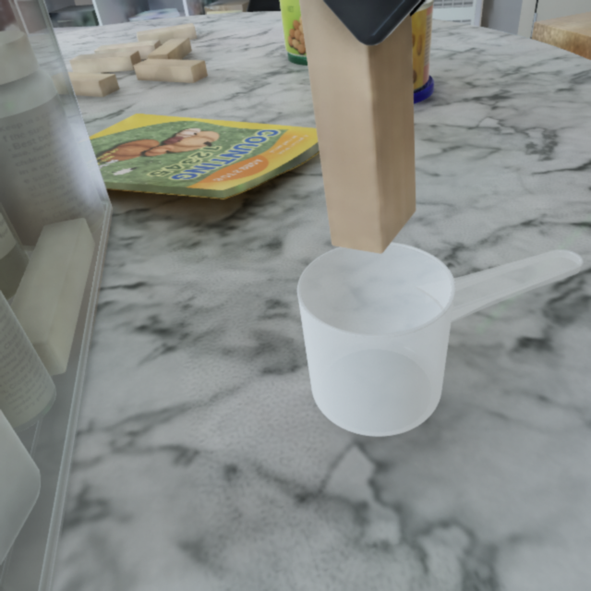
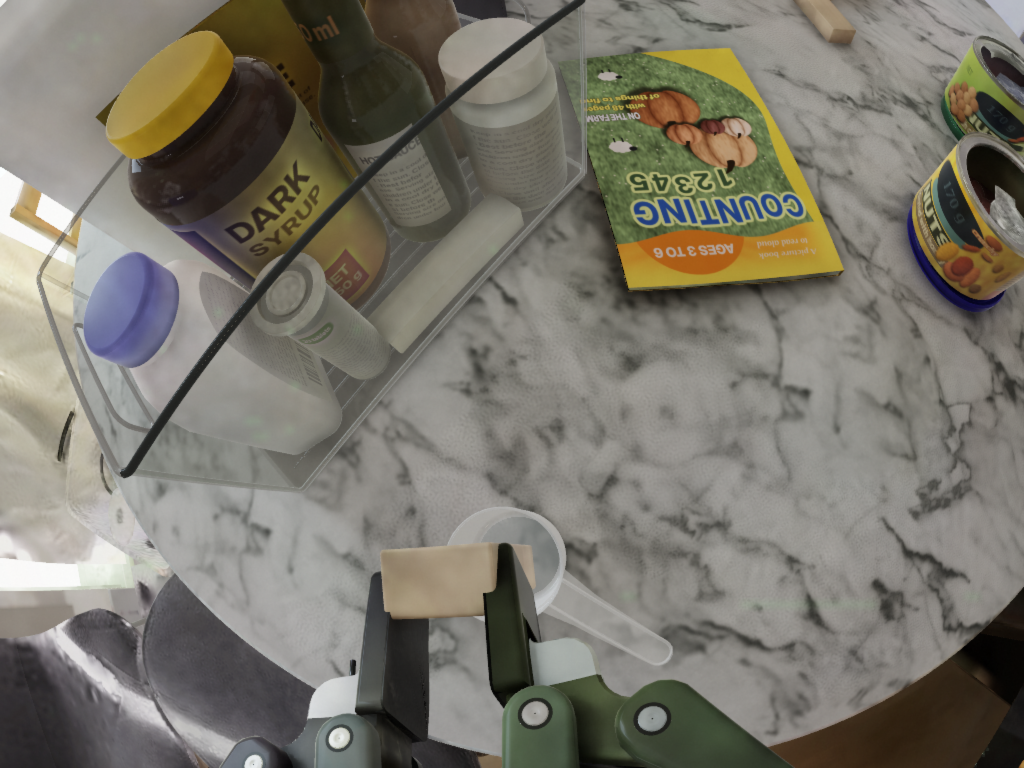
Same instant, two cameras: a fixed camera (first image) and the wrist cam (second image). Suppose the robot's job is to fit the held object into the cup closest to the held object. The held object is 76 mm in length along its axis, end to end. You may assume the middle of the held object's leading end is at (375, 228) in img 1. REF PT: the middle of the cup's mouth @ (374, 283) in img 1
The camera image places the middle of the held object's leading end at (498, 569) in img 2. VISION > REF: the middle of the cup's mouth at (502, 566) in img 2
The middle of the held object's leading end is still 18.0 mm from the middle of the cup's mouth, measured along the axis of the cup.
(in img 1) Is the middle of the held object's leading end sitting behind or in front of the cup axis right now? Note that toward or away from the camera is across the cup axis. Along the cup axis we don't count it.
Behind

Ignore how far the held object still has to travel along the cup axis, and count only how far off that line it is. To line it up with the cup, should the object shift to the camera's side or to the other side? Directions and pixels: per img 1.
the camera's side

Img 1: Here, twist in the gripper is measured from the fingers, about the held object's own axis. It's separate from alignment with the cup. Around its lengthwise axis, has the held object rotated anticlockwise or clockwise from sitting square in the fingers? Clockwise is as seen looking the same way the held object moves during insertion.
Clockwise

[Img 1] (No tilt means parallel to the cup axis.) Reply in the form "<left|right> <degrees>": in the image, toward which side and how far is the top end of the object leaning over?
left 3

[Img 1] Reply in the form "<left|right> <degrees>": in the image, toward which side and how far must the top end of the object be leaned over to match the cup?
right 3

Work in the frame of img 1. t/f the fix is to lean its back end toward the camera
true

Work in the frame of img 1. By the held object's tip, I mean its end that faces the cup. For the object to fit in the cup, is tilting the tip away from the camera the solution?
Yes
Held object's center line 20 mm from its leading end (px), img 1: (370, 161)
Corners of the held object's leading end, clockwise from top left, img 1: (368, 205), (417, 211), (382, 255), (330, 246)
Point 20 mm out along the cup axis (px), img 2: (493, 572)
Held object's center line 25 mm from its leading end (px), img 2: (484, 572)
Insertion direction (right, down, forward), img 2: [0.15, 0.25, 0.96]
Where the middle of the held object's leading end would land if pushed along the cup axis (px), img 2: (506, 565)
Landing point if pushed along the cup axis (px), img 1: (375, 279)

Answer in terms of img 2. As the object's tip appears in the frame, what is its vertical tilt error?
Tip tilted down
